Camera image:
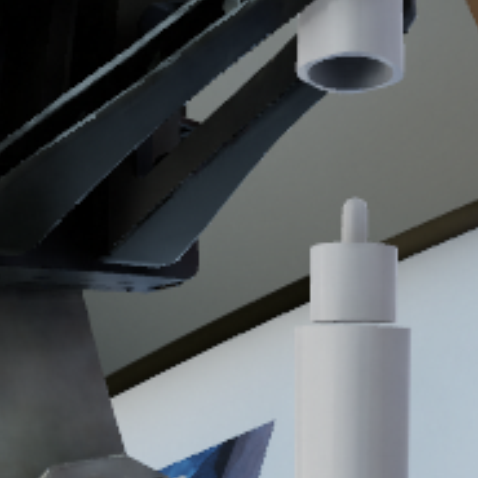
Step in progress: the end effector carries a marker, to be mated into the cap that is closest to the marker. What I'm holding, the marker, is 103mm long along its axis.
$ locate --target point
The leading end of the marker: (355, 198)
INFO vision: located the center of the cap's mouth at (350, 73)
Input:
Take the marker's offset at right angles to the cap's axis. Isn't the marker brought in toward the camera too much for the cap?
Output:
Yes

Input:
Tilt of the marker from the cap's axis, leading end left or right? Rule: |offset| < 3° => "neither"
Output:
neither
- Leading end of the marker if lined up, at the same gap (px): (350, 202)
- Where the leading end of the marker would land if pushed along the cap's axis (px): (355, 66)
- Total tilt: 1°
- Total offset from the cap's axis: 2.5 mm
